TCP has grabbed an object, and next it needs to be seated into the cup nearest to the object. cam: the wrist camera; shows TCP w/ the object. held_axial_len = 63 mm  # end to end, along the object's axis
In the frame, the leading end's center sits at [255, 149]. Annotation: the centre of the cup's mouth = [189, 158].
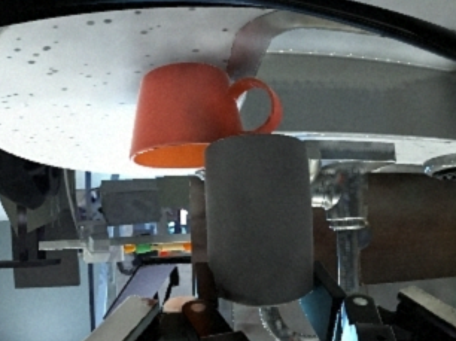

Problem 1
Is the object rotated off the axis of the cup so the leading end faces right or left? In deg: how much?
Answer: 1 deg right
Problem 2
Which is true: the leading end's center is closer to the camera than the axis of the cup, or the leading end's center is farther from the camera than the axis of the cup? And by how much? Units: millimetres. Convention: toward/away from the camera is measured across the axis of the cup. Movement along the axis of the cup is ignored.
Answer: Unclear from this view: somewhere between 31.0 mm closer and 17.0 mm closer. I'd look again from closer, or from another side.
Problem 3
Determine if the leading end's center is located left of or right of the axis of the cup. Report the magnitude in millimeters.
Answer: 29.9 mm right
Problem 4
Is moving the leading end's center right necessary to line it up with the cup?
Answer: No
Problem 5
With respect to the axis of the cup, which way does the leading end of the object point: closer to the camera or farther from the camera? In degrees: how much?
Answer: 3 deg farther
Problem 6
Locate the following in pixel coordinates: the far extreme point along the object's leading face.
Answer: [252, 162]
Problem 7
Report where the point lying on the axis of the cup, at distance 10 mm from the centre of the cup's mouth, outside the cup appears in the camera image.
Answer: [190, 178]
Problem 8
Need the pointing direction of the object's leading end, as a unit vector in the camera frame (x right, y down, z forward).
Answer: [-0.03, -1.00, 0.03]
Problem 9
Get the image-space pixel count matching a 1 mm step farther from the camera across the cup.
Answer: 0.5
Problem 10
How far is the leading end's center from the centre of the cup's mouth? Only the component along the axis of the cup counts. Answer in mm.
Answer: 3.4 mm
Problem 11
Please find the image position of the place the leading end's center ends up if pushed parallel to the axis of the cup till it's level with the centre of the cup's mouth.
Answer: [254, 141]
